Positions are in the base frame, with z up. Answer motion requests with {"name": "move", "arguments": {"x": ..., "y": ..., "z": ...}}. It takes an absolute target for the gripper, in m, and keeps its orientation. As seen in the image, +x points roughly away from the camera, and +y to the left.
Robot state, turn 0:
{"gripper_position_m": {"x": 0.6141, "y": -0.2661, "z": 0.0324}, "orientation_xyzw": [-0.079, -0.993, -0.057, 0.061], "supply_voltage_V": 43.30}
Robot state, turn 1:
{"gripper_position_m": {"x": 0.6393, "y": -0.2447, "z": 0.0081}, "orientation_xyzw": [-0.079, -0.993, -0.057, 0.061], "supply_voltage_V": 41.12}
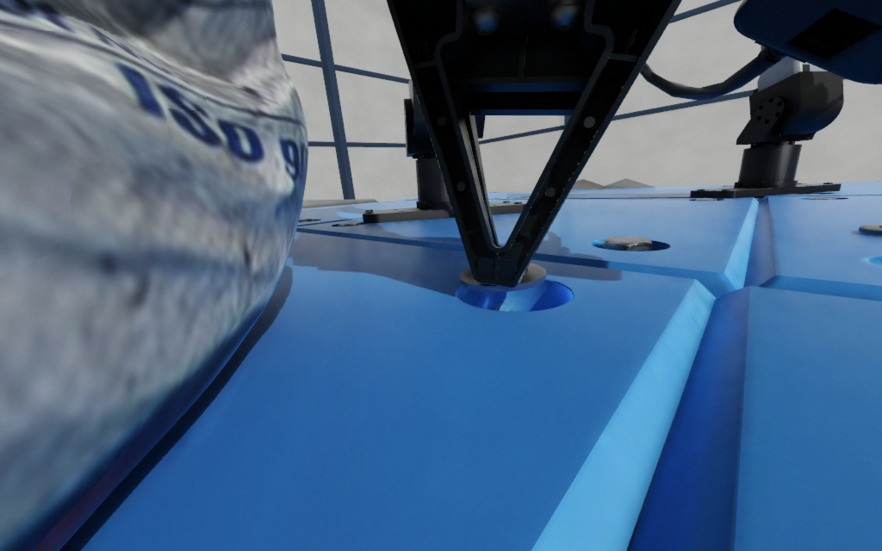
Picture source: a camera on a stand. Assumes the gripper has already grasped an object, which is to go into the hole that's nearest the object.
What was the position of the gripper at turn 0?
{"x": 0.6141, "y": -0.2661, "z": 0.0324}

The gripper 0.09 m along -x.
{"name": "move", "arguments": {"x": 0.5493, "y": -0.2447, "z": 0.0081}}
